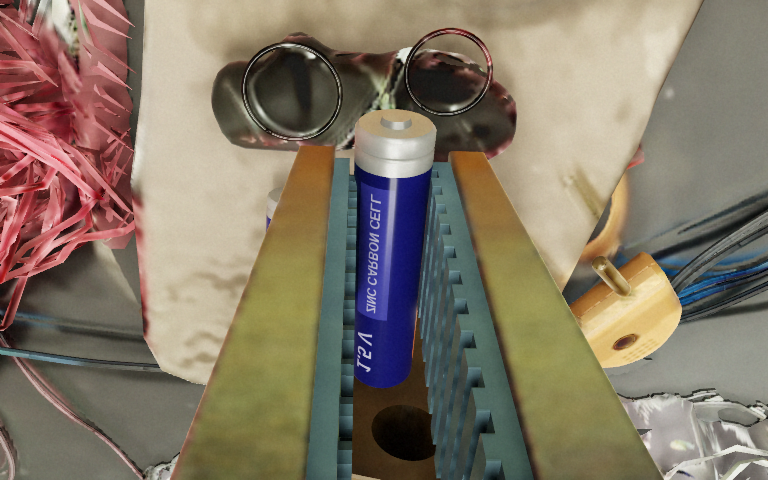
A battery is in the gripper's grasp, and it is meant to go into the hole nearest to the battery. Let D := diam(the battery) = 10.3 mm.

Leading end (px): (380, 366)
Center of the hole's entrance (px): (407, 431)
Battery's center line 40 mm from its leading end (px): (394, 148)
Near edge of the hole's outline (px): (402, 459)
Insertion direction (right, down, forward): [-0.14, 0.87, 0.47]
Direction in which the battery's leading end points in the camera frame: [-0.05, 0.83, 0.56]
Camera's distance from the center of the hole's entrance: 10.5 cm
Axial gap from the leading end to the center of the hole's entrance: 11 mm
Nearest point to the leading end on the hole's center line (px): (418, 382)
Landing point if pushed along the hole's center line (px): (372, 414)
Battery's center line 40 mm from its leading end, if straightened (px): (422, 139)
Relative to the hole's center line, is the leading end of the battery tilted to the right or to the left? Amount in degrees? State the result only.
Right, 4°
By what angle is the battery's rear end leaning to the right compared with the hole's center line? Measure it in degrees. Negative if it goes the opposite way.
-4
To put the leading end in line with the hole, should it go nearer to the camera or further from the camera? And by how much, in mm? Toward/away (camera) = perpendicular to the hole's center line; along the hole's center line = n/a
Nearer, 2 mm
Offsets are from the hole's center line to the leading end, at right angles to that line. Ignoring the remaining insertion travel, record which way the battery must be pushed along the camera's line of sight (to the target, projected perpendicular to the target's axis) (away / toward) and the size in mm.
Toward, 2 mm
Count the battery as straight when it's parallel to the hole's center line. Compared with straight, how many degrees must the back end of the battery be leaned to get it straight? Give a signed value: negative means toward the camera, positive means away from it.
+7°
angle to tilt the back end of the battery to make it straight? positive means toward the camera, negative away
-7°
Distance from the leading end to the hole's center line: 7 mm
